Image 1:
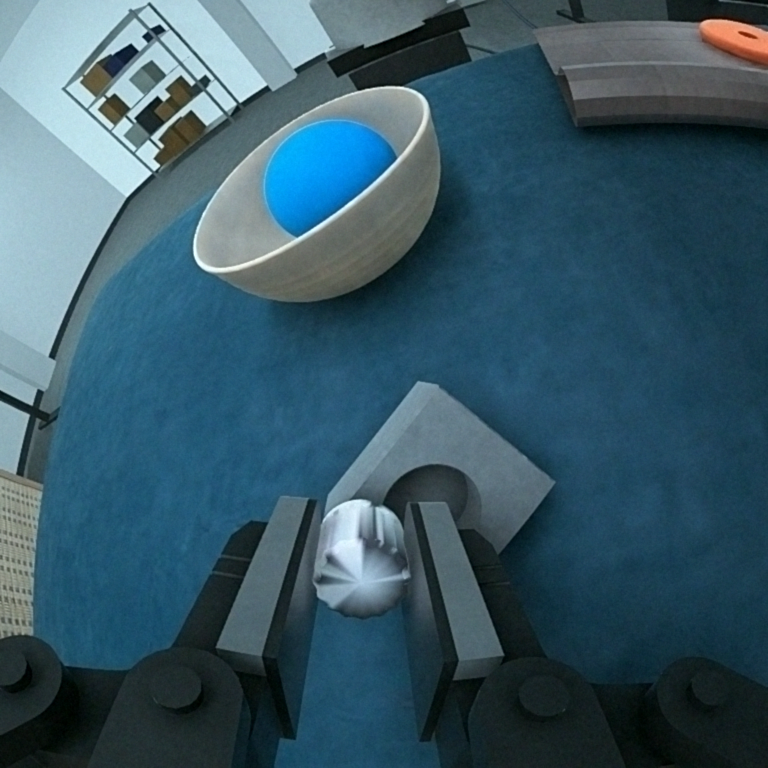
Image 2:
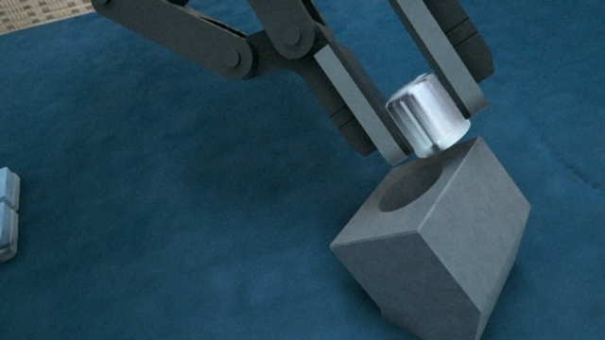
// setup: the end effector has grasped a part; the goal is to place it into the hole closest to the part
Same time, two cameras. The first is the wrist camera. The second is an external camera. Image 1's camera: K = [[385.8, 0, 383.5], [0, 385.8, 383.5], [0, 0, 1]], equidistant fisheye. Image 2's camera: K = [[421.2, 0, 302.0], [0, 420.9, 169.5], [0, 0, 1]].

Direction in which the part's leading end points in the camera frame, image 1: [-0.06, 0.00, 1.00]
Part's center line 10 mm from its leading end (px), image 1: (361, 561)
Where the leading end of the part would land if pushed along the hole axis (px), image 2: (454, 154)
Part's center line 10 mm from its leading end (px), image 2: (423, 111)
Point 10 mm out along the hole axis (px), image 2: (389, 160)

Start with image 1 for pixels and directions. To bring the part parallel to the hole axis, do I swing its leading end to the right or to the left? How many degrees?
0°
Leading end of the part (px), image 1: (361, 539)
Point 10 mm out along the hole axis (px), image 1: (442, 531)
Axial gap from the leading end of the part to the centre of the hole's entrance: 6 mm
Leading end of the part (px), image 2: (442, 138)

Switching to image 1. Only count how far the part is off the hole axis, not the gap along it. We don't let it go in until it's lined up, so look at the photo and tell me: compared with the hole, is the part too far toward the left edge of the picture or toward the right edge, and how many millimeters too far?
Toward the left edge, 16 mm
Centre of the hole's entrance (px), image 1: (432, 513)

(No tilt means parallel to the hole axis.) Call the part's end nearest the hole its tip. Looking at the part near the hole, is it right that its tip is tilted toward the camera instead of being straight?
No

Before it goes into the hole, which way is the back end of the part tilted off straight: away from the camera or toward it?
The back end is tilted 2° toward the camera.
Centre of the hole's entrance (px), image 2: (409, 187)
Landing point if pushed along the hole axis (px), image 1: (360, 528)

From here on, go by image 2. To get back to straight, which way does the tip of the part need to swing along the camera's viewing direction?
Toward the camera

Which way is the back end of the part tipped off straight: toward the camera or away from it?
The back end is tipped toward the camera.

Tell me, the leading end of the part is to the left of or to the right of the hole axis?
Right

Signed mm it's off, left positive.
-16 mm
